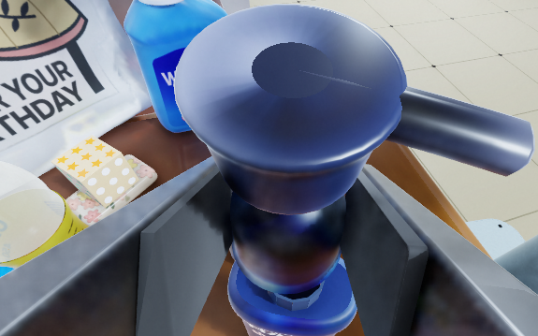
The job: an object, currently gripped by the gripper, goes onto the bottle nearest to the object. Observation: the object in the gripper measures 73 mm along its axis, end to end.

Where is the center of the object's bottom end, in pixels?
x=287, y=236
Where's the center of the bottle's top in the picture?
x=295, y=270
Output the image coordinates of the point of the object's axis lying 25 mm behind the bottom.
x=288, y=208
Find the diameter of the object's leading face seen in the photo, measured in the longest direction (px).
111 px
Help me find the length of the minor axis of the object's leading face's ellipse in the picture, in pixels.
105 px
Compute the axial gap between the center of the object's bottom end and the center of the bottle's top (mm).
45 mm
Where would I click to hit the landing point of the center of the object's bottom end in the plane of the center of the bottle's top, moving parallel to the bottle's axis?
x=285, y=277
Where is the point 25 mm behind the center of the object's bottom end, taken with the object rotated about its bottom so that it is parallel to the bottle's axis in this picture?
x=289, y=198
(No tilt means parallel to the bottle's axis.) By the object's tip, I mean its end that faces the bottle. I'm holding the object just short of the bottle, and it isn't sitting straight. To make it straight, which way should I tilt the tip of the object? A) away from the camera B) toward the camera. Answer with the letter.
B
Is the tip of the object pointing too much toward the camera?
No
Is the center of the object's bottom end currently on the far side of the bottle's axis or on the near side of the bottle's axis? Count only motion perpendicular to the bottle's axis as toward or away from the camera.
Near side
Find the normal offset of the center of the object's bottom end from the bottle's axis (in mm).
6 mm
